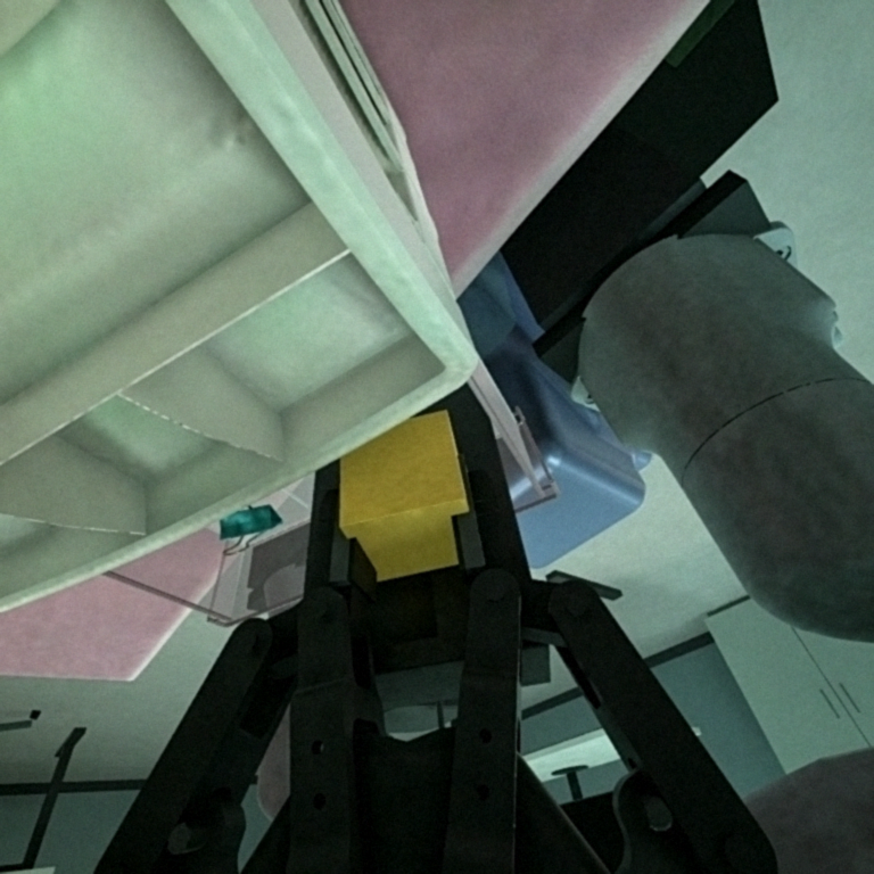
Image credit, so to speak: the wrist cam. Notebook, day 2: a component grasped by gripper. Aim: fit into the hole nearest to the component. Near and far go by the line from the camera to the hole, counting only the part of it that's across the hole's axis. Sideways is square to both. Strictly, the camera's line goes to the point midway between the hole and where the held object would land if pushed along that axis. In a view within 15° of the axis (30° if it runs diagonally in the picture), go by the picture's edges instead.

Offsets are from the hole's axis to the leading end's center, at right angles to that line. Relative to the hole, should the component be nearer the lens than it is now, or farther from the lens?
Nearer

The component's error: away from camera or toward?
Away from the camera.

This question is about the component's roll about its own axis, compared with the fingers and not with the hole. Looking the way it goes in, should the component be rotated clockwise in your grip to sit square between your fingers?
Yes

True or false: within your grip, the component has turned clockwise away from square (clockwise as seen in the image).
False

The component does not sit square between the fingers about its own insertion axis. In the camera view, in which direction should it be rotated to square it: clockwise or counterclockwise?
Clockwise

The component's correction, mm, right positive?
-23.3 mm

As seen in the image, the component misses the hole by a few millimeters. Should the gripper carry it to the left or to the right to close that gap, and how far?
To the left, 23.3 mm

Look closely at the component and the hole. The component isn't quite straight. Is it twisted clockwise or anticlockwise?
anticlockwise

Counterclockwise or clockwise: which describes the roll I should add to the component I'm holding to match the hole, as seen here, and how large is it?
Clockwise, 2°.

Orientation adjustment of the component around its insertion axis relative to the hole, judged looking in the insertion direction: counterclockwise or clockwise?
clockwise
